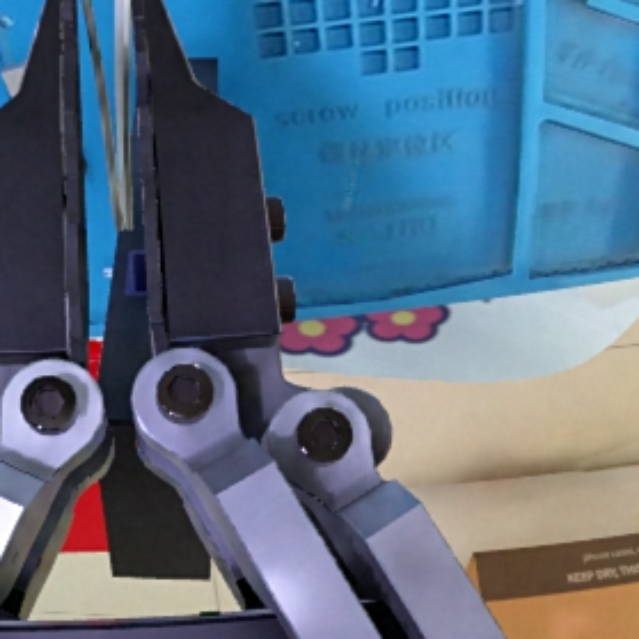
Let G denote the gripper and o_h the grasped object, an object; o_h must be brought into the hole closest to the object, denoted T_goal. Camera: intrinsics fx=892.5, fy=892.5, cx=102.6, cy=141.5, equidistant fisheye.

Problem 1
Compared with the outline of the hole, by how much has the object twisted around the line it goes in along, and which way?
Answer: Anticlockwise, 12°.
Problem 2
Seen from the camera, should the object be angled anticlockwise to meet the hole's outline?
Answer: No
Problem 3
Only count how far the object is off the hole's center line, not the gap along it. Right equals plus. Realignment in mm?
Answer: 3.6 mm
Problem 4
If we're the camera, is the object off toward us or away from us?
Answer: away from us
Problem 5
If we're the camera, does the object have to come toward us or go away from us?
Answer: toward us
